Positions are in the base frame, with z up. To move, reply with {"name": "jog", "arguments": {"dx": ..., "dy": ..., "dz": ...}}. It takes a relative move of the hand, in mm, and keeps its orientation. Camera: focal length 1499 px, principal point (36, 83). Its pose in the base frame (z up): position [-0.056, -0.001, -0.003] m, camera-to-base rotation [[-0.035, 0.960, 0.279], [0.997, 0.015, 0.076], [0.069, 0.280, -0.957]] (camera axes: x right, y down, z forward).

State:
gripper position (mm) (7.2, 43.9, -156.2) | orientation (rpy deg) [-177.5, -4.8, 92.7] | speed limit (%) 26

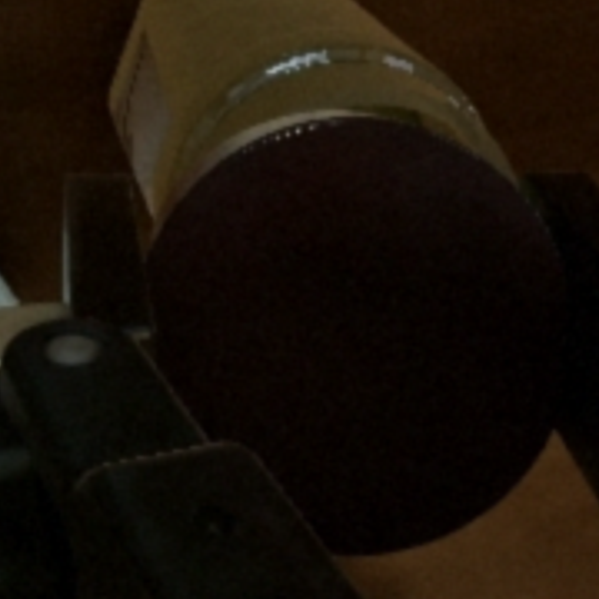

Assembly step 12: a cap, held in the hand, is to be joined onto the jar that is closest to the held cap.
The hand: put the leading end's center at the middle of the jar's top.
{"name": "jog", "arguments": {"dx": -2.7, "dy": 6.6, "dz": -12.9}}
